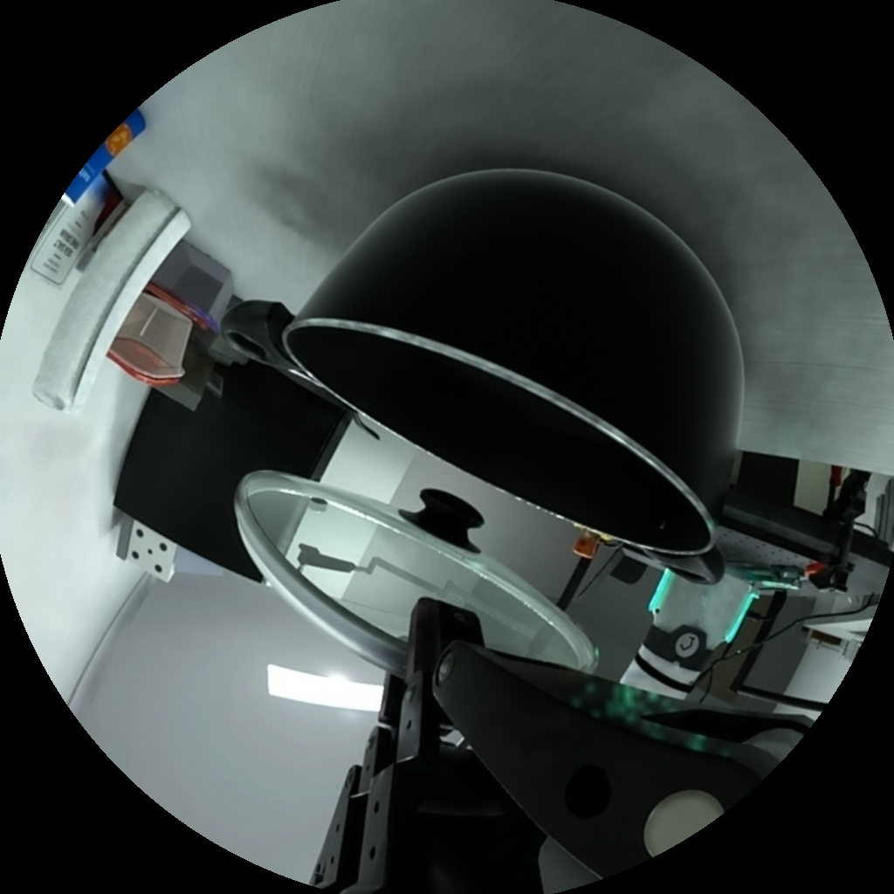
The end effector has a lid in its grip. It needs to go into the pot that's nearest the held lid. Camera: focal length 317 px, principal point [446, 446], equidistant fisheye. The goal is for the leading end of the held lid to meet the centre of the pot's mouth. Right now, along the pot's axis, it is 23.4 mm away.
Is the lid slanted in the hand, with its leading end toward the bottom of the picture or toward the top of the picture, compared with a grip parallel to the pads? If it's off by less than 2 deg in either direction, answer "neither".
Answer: Up
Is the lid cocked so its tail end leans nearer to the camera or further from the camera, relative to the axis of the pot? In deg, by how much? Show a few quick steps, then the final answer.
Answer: If it were straight, the lid would be seen about 90° from end-on
It's seen about 90° from end-on
Its tail end leans 90 - 90 = 0°
Answer: 0 deg
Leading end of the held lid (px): [457, 496]
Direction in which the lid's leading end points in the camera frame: [0.46, -0.88, 0.13]
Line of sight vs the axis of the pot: 83 deg
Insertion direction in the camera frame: [0.46, -0.88, 0.12]
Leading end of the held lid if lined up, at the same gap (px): [466, 501]
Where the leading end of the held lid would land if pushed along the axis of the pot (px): [473, 464]
